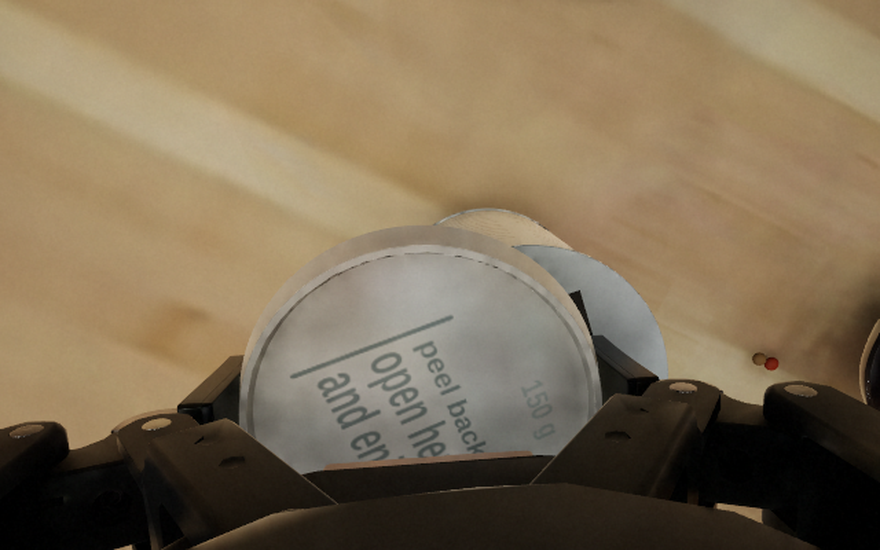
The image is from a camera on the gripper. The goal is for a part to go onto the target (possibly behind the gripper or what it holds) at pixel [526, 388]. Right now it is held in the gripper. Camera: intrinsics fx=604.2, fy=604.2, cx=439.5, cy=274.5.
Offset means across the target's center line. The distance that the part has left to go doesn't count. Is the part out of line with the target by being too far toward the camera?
Yes

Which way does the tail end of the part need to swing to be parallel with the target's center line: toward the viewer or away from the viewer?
Toward

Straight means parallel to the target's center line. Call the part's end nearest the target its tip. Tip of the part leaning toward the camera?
Yes
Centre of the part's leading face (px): (422, 400)
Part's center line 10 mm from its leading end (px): (423, 422)
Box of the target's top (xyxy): [380, 244, 669, 519]
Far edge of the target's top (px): (558, 515)
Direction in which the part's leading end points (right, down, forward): [-0.06, -0.26, 0.96]
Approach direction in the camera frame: [-0.04, -0.19, 0.98]

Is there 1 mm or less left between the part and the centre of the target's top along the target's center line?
No
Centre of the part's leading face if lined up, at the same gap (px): (543, 424)
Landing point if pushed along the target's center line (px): (421, 367)
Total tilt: 4 degrees
